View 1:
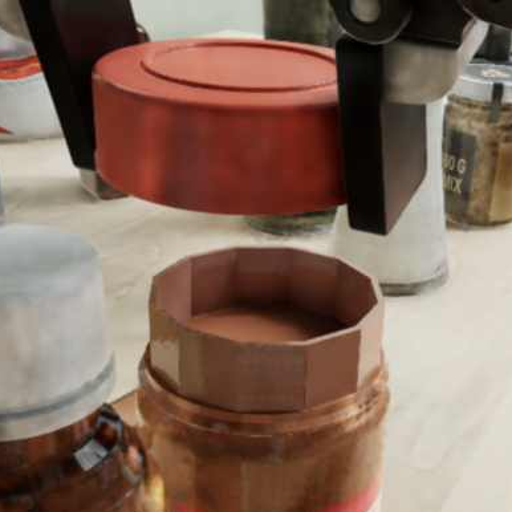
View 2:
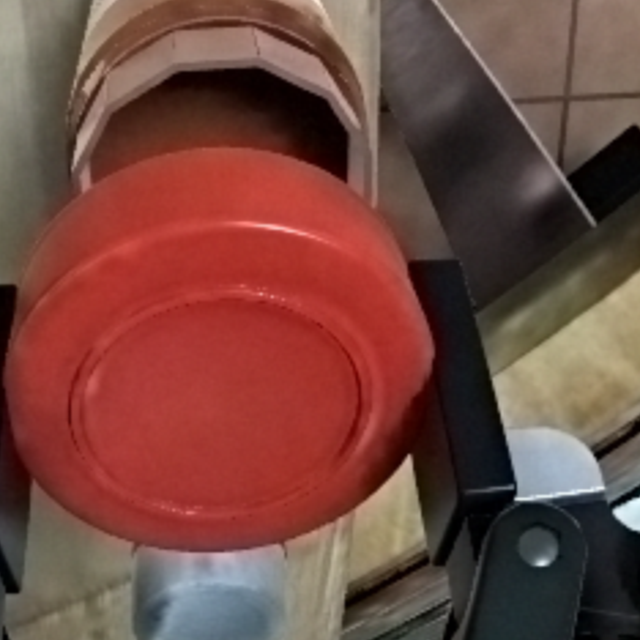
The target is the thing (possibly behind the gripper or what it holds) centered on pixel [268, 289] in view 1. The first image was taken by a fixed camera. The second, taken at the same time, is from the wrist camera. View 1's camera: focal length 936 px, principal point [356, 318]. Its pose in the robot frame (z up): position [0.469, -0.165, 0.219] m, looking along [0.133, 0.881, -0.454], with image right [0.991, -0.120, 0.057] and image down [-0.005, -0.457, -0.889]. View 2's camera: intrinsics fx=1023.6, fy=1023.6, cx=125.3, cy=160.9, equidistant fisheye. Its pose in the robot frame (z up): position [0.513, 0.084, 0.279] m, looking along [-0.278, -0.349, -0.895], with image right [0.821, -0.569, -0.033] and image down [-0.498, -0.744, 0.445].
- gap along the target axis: 28.0 mm
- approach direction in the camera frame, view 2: [0.03, -0.45, 0.89]
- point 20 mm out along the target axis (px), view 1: [269, 199]
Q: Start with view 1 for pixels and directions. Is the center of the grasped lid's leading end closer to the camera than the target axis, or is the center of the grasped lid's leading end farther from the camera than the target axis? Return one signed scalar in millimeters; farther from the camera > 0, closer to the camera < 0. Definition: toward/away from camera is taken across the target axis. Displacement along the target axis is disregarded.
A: -2.5
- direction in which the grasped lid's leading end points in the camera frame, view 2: [0.02, -0.45, 0.89]
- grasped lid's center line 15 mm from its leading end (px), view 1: [245, 86]
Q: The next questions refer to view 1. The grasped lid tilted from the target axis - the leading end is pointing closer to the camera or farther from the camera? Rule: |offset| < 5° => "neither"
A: neither
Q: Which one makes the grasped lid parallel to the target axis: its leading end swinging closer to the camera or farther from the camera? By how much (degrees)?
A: closer, 0.8°
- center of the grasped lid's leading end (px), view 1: [245, 163]
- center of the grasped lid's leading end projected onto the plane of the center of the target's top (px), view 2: [206, 225]
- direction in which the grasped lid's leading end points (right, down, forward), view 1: [-0.07, 0.88, 0.46]
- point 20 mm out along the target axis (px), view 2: [231, 266]
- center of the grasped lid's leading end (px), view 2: [213, 325]
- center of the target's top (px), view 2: [224, 200]
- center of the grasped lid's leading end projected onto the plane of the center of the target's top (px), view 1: [244, 294]
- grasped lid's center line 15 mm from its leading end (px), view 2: [219, 394]
